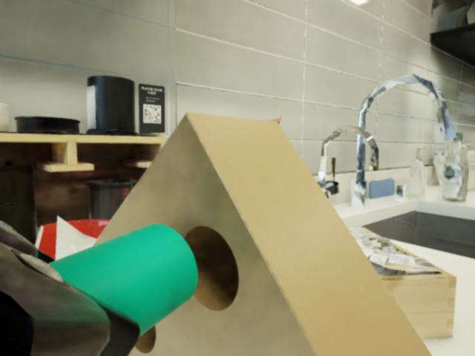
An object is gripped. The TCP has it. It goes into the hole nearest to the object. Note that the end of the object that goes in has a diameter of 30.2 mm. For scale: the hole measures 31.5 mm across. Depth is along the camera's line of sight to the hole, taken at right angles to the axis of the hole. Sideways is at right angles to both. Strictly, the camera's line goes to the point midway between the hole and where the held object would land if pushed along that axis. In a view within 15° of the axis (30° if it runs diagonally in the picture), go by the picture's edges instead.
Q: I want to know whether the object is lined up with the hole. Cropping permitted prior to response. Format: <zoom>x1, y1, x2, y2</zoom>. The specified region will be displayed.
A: <zoom>10, 86, 280, 356</zoom>
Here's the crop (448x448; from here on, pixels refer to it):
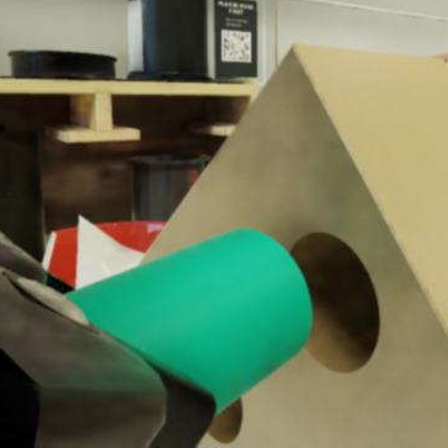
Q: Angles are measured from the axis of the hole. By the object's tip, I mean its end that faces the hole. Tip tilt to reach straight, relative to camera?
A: 7° toward the camera.
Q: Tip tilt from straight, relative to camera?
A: 7° away from the camera.
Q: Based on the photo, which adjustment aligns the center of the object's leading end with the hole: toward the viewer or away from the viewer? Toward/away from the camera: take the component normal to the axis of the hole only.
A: Toward
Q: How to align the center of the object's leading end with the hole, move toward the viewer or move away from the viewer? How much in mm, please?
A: Toward, 4.3 mm
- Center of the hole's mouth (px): (327, 301)
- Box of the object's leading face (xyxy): [209, 227, 314, 360]
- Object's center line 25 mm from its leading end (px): (154, 353)
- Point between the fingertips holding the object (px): (87, 398)
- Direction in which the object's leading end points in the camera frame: [0.52, -0.18, 0.84]
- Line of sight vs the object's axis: 51°
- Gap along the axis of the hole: 13.6 mm
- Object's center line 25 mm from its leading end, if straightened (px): (139, 333)
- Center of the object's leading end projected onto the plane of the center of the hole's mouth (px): (307, 278)
